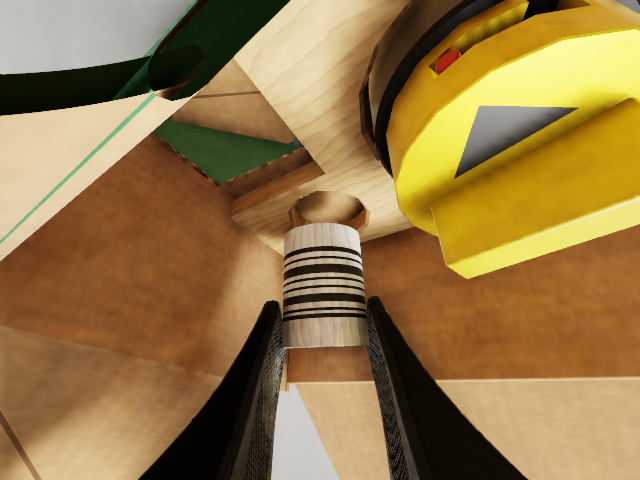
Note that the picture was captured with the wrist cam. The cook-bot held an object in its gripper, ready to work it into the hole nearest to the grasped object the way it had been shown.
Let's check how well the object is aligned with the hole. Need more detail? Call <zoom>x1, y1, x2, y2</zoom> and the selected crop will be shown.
<zoom>220, 110, 460, 350</zoom>
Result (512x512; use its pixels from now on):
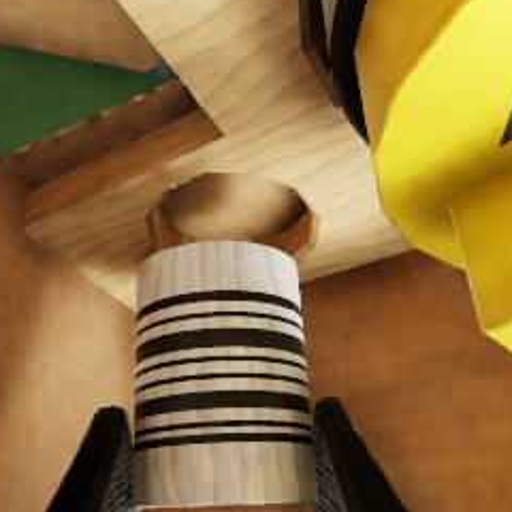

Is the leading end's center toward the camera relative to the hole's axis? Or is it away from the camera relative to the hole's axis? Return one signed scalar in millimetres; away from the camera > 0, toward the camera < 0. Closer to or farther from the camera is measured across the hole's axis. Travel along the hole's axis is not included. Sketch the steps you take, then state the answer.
Leading end at (216, 273), hole at (232, 232)
Gap along the axis ≈ 14.1 mm
Pushed straight in, it lands at (218, 222)
Its miss has a component of 9.7 px toward the camera
Scale that way ≈ 2.76 px/mm
Offset = 9.7 / 2.76 = 3.5 mm
Answer: -3.5

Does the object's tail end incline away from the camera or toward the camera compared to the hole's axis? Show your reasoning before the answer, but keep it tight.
If it were straight, the object would be seen about 55° from end-on
It's seen about 68° from end-on
Its tail end leans 68 - 55 = 13° away from the camera, so its leading end points toward the camera
Answer: Away

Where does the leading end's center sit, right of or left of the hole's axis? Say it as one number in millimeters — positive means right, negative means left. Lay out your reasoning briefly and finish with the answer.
Leading end at (216, 273), hole at (232, 232)
Gap along the axis ≈ 14.1 mm
Pushed straight in, it lands at (218, 222)
Its miss has a component of 14.6 px left
Scale that way ≈ 4.35 px/mm
Offset = 14.6 / 4.35 = 3.4 mm
Answer: -3.4
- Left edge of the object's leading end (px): (137, 276)
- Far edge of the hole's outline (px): (230, 280)
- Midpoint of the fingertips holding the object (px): (223, 436)
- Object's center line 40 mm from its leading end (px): (224, 470)
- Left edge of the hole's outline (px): (148, 230)
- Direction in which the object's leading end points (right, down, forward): [-0.04, -0.93, 0.37]
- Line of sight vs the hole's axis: 51°
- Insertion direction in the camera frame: [0.03, -0.83, 0.56]
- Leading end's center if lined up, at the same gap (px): (231, 283)
